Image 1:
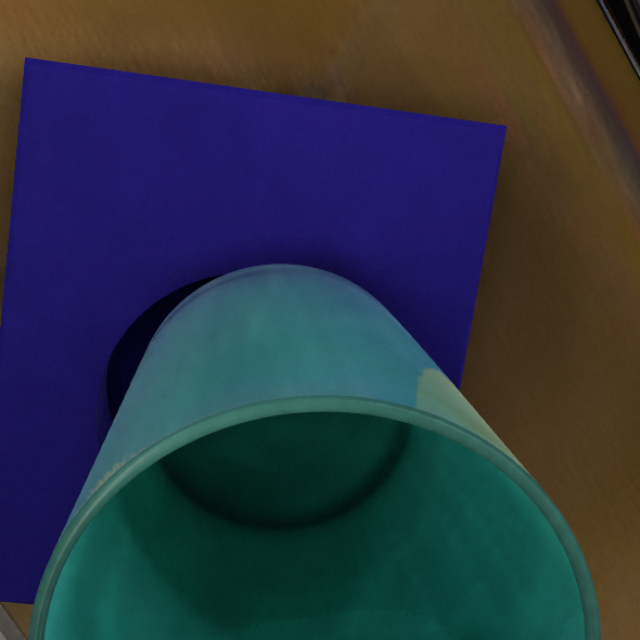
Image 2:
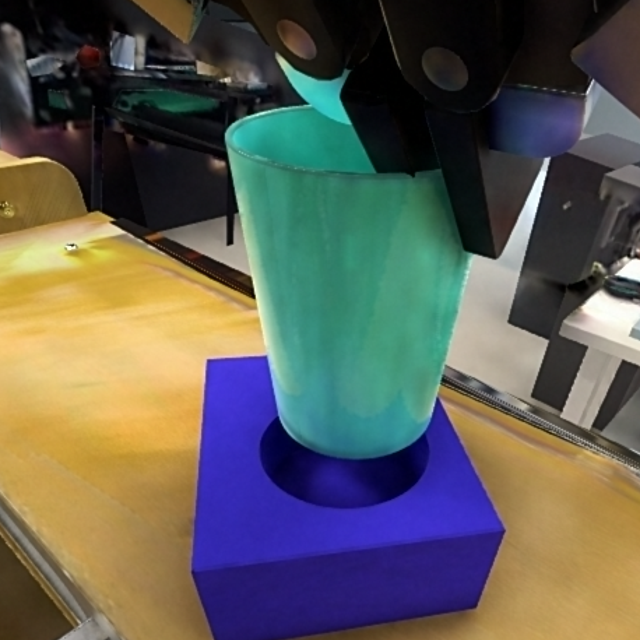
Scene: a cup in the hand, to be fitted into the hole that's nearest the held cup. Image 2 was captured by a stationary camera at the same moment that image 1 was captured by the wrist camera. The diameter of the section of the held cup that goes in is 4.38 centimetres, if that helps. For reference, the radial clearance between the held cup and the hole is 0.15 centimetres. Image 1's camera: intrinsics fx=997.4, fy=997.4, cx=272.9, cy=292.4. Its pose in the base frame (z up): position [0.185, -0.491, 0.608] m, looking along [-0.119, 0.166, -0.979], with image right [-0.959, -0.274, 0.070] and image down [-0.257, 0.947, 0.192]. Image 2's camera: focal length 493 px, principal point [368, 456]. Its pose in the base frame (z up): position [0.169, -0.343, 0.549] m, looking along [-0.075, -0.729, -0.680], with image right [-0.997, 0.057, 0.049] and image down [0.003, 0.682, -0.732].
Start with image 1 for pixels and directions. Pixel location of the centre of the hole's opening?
[246, 418]
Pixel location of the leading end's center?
[279, 400]
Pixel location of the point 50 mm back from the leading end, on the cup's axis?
[303, 563]
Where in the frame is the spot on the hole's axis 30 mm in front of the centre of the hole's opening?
[257, 492]
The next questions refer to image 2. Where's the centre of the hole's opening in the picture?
[345, 444]
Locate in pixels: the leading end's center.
[355, 407]
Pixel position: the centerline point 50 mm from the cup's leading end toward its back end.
[358, 217]
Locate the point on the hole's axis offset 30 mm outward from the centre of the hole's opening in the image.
[347, 349]
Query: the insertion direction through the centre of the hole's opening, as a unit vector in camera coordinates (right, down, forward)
[-0.05, 0.73, 0.68]
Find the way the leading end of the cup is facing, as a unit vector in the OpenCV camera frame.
[-0.03, 0.71, 0.71]
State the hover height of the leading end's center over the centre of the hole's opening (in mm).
8.0 mm
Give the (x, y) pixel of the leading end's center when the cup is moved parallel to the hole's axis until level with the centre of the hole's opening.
[354, 430]
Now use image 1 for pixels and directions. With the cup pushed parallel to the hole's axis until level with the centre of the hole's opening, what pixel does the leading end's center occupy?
[275, 384]
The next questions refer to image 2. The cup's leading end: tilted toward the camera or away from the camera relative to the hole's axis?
Away
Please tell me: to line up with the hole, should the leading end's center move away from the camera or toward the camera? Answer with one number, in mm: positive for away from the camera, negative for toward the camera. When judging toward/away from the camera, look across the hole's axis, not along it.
-6.5
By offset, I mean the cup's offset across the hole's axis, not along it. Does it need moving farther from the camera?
No.
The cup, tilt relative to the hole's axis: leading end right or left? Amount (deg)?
Right, 1°
